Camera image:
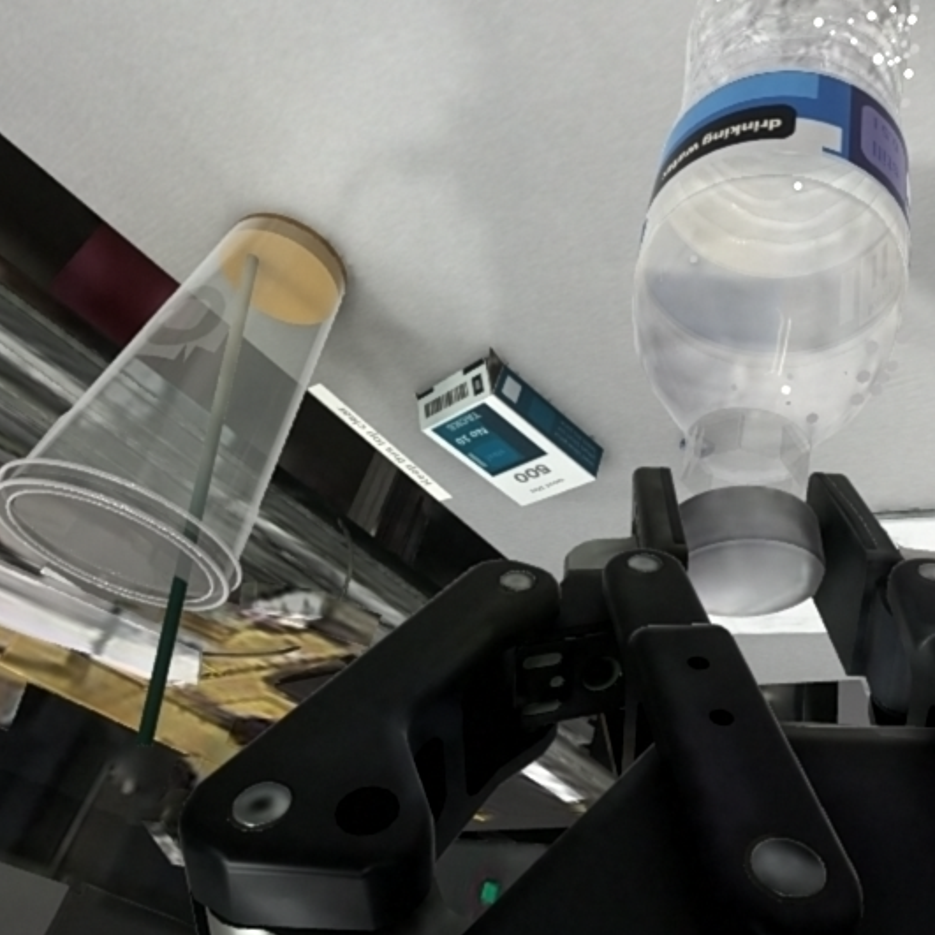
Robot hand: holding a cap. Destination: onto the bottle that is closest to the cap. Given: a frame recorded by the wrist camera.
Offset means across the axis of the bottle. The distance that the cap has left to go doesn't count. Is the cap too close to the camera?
No.
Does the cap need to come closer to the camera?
Yes.
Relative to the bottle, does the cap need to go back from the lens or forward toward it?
Forward toward the lens, 3 mm.
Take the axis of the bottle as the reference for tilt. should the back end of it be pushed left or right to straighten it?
left
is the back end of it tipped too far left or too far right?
right
